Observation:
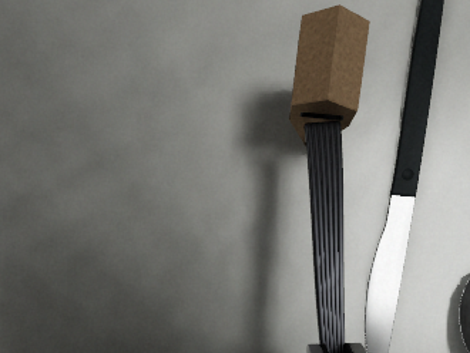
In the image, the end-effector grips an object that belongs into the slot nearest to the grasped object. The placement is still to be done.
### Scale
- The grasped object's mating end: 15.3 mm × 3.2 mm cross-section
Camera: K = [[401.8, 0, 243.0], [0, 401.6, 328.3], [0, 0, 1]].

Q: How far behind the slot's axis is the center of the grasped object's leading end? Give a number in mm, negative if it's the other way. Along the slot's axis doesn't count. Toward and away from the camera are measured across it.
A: 0

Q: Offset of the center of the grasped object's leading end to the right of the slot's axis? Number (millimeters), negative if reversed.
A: 0

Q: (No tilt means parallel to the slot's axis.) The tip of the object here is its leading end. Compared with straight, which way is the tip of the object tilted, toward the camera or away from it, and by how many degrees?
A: Away from the camera, 9°

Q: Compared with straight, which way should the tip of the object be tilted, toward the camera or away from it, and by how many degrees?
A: Toward the camera, 9°

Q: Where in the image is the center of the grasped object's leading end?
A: (322, 121)

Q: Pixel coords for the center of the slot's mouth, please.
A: (321, 116)

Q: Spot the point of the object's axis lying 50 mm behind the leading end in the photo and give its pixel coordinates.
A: (327, 237)

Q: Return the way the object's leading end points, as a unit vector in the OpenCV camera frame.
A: [-0.03, -1.00, 0.06]

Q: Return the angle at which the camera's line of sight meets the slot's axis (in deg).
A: 68°

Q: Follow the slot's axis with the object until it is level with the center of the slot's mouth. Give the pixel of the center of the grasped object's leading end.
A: (322, 115)

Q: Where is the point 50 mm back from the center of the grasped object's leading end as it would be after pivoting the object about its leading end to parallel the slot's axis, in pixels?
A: (307, 241)
